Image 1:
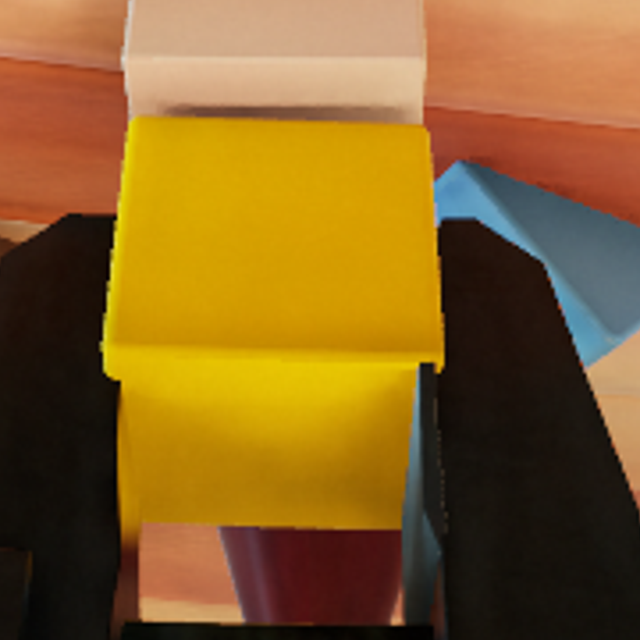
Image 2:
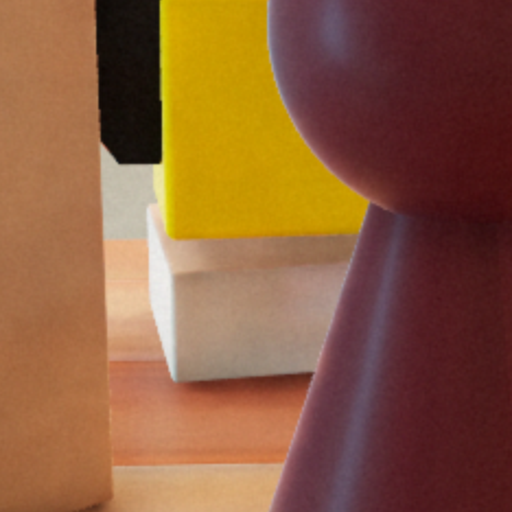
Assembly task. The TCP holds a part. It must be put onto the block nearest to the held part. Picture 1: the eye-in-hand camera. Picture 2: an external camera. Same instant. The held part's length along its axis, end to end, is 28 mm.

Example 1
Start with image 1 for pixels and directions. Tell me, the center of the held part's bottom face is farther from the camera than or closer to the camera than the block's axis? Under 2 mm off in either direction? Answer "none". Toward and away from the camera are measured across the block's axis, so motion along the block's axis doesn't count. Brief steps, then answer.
Image 1: leading end at [276, 214], block at [276, 155]
Image 2: leading end at [275, 213], block at [270, 229]
Let g be the gap along the axis, d the offset away from image 1's camera, and s the offset to the right in image 1
s ≈ 0.2 mm
In image 1 it looks 5.9 mm out along the axis: 0.79 g + 0.62 d = 5.9
In image 2 it looks 1.9 mm out along the axis: 0.95 g - 0.3 d + 0.03 s = 1.9
Solving: g = 3.6 mm, d = 5.0 mm
Final answer: farther
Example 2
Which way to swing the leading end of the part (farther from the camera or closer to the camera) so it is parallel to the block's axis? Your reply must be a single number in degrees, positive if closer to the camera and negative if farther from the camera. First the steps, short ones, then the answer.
Leading end at [276, 214]
20 mm back along its center line: [272, 376]
If it were straight, that would be at [269, 387]
The difference has a component of 10.3 px closer to the camera
At about 5.35 px/mm, that's 10.3 / 5.35 = 1.9 mm
Its tail end leans asin(1.9 / 20) = 5° that way, so its leading end points farther from the camera
Final answer: 5
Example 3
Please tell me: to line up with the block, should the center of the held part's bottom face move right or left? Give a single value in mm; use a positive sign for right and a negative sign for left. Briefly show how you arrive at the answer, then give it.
Leading end at [276, 214], block at [276, 155]
Gap along the axis ≈ 3.6 mm
Pushed straight on, it lands at [277, 185]
Its miss has a component of 1.5 px right
Scale that way ≈ 9.98 px/mm
Offset = 1.5 / 9.98 = 0.2 mm
Final answer: -0.2
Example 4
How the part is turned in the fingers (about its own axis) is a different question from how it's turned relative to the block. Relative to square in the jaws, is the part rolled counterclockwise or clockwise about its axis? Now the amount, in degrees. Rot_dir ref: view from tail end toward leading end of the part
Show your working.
Across its leading end, its midline runs from [135, 209] to [417, 217]
Square in the fingers, that would run from [135, 211] to [417, 215]
So it's rolled about 2° clockwise
Final answer: 2° clockwise
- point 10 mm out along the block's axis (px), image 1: [273, 238]
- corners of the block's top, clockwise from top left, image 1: [119, 58], [428, 61], [414, 239], [145, 236]
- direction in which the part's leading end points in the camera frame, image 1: [0.00, -0.66, 0.75]
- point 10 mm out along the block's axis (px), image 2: [269, 153]
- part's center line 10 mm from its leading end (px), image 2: [274, 133]
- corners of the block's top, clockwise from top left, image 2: [145, 203], [357, 192], [405, 258], [168, 272]
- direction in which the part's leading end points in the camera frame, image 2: [-0.01, 0.98, 0.22]
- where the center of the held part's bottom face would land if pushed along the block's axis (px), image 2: [275, 241]
